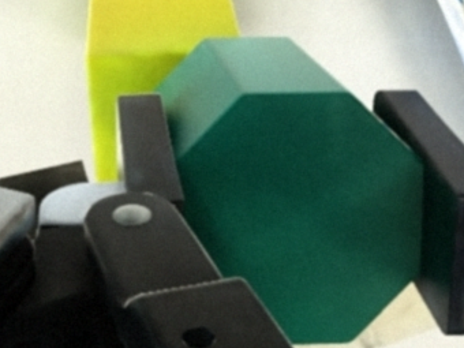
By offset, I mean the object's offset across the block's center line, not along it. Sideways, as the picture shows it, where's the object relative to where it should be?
Too far right
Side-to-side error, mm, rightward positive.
14 mm
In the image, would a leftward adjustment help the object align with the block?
Yes
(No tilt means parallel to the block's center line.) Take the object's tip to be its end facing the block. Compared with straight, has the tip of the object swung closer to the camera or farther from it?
farther
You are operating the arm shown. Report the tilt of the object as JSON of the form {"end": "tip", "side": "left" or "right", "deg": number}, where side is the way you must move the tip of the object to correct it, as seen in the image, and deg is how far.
{"end": "tip", "side": "right", "deg": 6}
